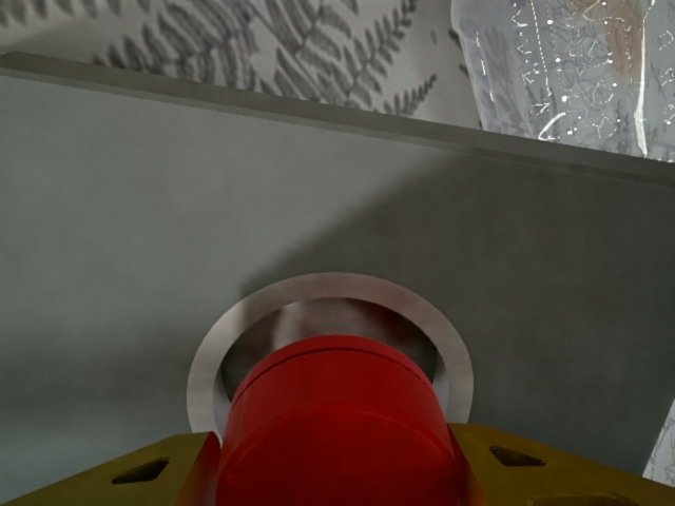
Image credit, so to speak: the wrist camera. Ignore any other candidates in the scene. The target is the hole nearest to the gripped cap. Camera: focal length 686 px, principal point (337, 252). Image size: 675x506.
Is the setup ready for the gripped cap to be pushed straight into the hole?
Yes. It's lined up and straight, so guide it straight in.
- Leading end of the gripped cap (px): (335, 427)
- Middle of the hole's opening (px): (332, 404)
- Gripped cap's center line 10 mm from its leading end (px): (338, 475)
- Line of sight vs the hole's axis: 34°
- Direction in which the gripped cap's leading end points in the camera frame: [-0.04, -0.36, 0.93]
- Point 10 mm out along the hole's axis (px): (334, 447)
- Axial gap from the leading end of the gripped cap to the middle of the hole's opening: 5.7 mm
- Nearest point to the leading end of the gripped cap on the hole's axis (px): (333, 428)
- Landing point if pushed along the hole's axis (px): (333, 404)
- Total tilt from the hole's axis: 1°
